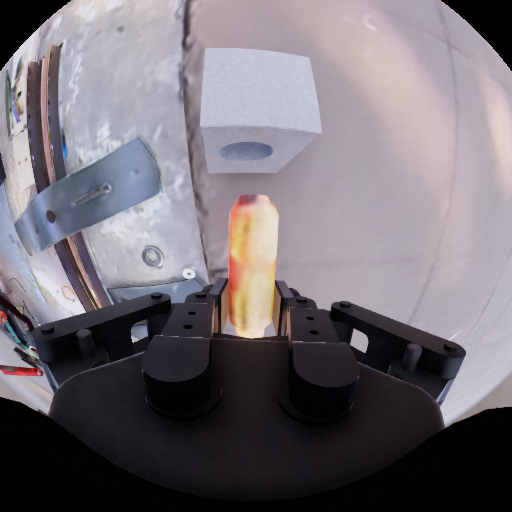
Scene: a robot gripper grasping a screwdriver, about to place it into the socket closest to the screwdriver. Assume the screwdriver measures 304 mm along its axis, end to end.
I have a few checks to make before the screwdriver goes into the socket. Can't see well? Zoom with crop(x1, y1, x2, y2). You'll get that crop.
crop(80, 60, 380, 360)
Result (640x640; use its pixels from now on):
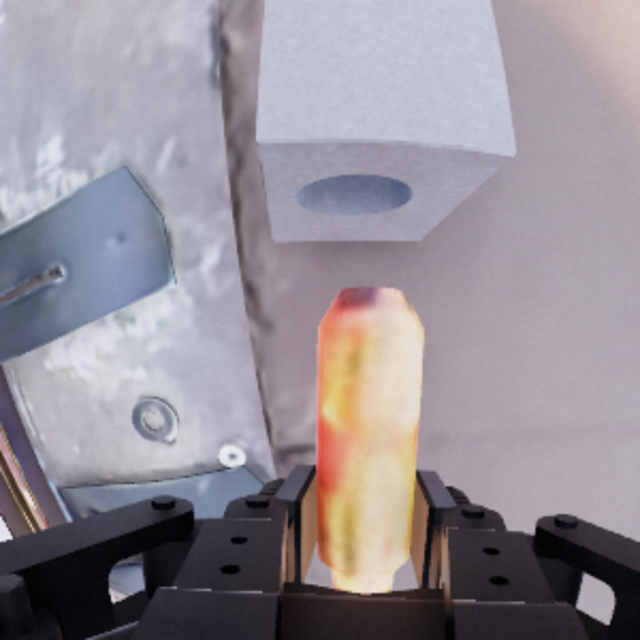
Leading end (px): [372, 292]
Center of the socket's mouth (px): [354, 197]
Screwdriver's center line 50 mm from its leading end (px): [364, 478]
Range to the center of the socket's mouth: 12.5 cm
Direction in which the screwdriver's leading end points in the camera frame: [0.04, -0.99, -0.12]
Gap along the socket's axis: 25.0 mm
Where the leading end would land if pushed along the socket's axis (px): [369, 203]
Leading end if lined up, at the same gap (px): [357, 289]

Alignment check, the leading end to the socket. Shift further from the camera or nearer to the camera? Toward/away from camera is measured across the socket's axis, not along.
Nearer

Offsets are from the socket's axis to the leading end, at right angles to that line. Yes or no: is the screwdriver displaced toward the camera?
No

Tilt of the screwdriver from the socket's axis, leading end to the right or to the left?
Right

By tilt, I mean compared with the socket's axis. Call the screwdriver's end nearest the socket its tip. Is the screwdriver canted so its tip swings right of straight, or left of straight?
Right

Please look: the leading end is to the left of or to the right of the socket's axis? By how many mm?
Right, 3.8 mm

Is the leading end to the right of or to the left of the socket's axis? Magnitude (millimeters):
Right, 3.8 mm
